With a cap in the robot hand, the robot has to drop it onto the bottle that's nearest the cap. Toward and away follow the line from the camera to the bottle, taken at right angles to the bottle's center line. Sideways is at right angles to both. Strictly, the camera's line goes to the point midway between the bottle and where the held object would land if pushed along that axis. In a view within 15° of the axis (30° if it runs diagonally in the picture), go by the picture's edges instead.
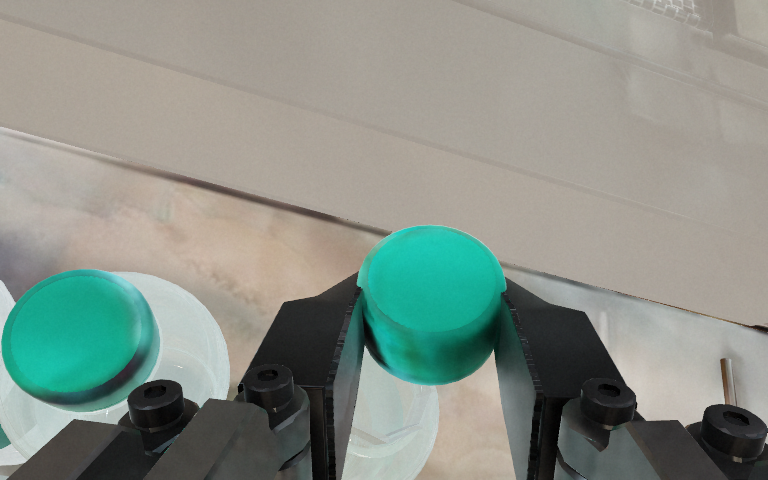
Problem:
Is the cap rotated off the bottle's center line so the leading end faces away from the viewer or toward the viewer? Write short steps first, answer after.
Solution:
Leading end at [429, 322]
10 mm back along its center line: [430, 298]
If it were straight, that would be at [445, 312]
The difference has a component of 3.9 px toward the viewer
At about 4.27 px/mm, that's 3.9 / 4.27 = 0.9 mm
Its rear end leans asin(0.9 / 10) = 5° that way, so its leading end points away from the viewer
So: away
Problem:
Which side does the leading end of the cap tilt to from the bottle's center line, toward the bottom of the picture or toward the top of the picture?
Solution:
down
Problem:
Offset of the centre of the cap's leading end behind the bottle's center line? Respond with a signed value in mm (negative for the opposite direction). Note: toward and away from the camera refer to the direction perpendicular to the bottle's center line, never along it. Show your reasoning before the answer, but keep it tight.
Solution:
Leading end at [429, 322], bottle at [388, 388]
Gap along the axis ≈ 20.1 mm
Pushed straight on, it lands at [402, 340]
Its miss has a component of 35.1 px away from the viewer
Scale that way ≈ 3.76 px/mm
Offset = 35.1 / 3.76 = 9.3 mm
So: +9.3
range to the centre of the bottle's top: 14.6 cm
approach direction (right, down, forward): [-0.27, 0.36, 0.89]
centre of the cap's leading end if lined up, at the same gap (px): [414, 376]
